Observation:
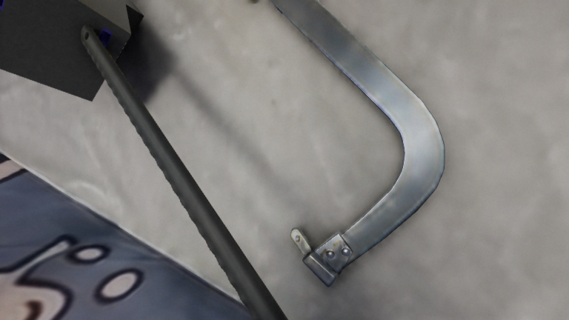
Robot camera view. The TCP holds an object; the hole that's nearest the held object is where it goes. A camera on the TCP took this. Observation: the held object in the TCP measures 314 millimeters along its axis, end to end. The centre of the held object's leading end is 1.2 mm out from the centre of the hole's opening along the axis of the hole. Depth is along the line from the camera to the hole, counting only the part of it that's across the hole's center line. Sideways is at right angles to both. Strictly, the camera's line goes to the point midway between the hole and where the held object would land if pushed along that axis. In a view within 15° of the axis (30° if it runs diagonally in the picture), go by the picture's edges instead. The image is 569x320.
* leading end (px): (82, 28)
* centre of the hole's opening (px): (102, 44)
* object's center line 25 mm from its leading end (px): (101, 57)
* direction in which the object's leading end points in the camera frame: [-0.63, -0.73, 0.28]
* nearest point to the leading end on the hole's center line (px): (102, 44)
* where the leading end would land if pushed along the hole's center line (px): (83, 28)
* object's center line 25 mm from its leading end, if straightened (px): (79, 49)
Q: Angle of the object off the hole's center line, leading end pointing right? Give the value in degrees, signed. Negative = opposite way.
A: -16.6
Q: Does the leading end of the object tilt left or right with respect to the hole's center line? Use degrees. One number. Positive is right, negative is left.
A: -16.6
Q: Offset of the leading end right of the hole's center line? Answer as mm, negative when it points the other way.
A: -7.7
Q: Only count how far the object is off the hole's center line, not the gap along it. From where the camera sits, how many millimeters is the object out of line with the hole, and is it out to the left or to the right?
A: 7.7 mm, to the left
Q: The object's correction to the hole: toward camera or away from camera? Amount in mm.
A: Away from camera, 4.8 mm.
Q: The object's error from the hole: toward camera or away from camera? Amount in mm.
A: Toward camera, 4.8 mm.
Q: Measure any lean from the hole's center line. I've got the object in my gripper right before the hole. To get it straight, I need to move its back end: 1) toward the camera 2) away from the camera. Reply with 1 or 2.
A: 1
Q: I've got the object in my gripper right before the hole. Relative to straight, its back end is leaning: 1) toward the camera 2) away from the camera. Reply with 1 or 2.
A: 2
